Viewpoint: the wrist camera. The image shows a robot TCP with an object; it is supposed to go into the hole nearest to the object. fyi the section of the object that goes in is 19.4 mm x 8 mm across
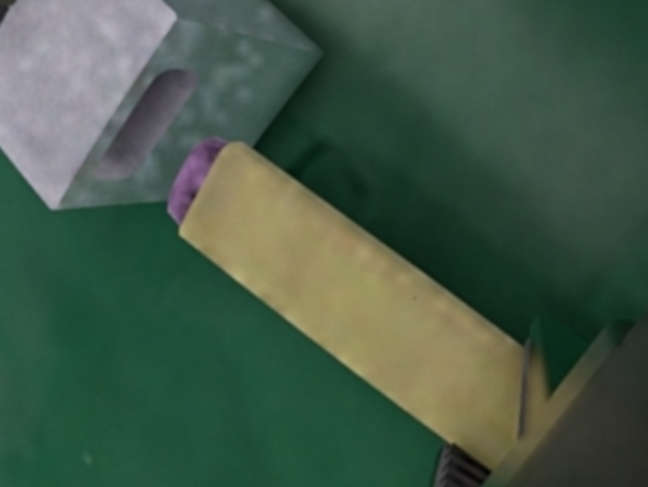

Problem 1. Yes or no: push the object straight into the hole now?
No. Swing the object's rear end 8 degrees toward the bottom of the picture, pivoting on its leading end. Then guide it straight in.
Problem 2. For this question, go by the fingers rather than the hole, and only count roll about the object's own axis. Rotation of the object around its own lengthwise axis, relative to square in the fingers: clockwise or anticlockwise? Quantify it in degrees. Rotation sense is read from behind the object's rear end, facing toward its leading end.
Clockwise, 1 degree
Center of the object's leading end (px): (186, 170)
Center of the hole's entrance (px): (146, 125)
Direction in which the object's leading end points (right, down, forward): [-0.80, -0.59, 0.02]
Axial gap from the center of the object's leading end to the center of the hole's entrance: 0.0115 m
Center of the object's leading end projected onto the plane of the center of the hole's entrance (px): (149, 129)
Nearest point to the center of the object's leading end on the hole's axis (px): (184, 166)
